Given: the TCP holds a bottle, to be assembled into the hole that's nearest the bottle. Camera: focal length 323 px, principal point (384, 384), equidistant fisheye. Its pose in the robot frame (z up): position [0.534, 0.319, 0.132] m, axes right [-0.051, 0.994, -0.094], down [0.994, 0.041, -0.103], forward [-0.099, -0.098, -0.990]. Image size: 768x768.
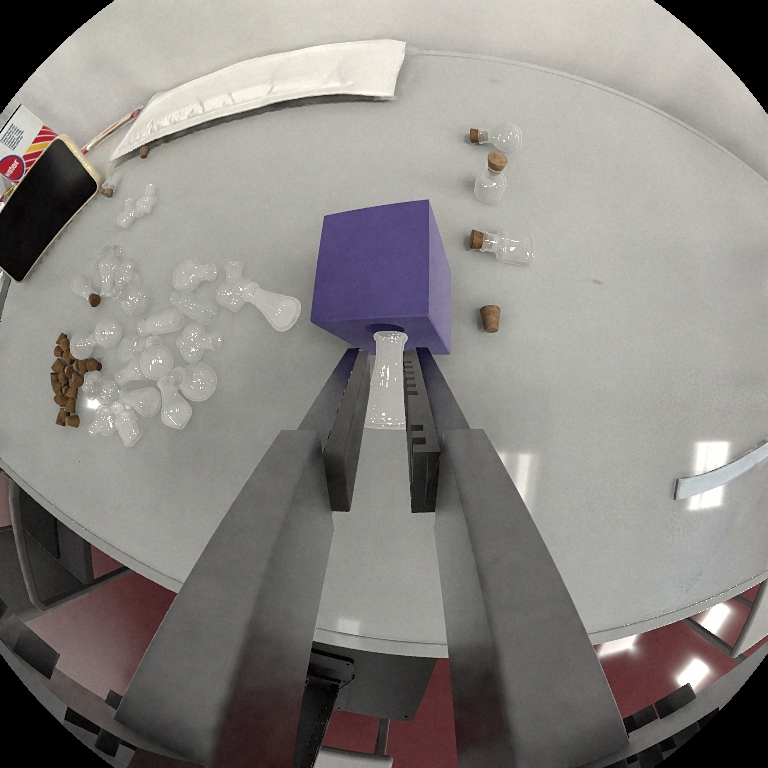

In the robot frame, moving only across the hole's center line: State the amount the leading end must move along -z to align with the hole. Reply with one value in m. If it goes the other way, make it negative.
-0.0042
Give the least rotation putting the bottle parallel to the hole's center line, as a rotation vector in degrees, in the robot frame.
[0, 0, 0]
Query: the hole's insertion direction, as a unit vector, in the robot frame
[-1.00, 0.00, 0.00]
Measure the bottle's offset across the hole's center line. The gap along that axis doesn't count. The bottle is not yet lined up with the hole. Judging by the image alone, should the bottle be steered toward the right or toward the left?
Toward the left
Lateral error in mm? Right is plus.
2.2 mm
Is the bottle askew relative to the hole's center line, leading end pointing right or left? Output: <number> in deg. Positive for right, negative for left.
0
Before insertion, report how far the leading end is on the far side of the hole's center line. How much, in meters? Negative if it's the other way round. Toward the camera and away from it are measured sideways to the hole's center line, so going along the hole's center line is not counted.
+0.0040
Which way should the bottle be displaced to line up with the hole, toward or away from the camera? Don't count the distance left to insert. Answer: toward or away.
toward
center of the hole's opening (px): (383, 329)
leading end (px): (390, 334)
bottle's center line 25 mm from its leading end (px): (386, 417)
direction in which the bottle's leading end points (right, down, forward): [0.05, -0.99, 0.10]
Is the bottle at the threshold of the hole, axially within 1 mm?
yes
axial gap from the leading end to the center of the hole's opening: 0.0003 m
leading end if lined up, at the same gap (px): (383, 330)
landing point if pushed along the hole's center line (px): (390, 333)
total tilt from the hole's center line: 0°
